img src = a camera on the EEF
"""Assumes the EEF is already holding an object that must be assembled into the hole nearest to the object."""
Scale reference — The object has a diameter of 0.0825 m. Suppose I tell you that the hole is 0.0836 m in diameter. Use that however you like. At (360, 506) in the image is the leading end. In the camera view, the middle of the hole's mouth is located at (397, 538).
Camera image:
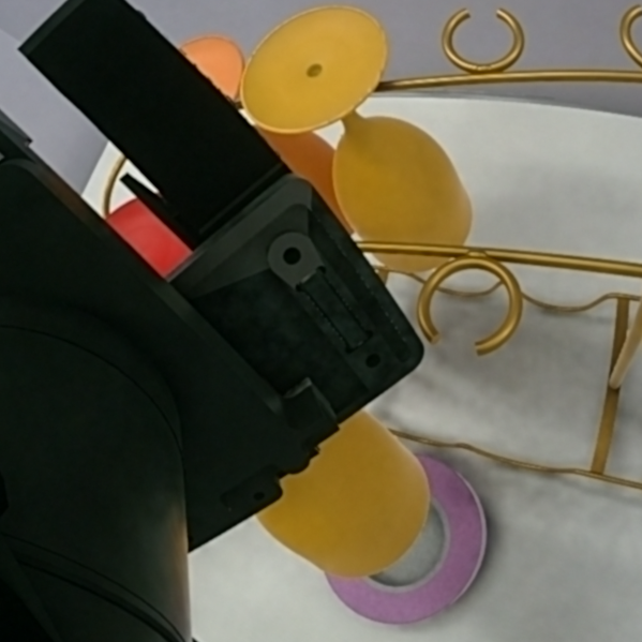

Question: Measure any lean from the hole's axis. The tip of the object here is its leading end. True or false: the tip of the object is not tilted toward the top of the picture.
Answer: True
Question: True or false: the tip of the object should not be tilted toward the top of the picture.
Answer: False
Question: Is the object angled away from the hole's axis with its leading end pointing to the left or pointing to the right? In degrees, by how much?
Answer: right, 4°
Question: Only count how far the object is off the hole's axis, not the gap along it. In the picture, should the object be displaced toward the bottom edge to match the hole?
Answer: Yes
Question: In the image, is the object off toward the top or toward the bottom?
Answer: Top
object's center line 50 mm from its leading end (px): (320, 474)
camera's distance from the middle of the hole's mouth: 46.9 cm
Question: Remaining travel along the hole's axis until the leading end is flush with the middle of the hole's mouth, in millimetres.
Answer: Unclear from nearly end-on: about 137 to 185 mm. A look from the side would settle it.
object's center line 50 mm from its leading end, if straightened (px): (326, 500)
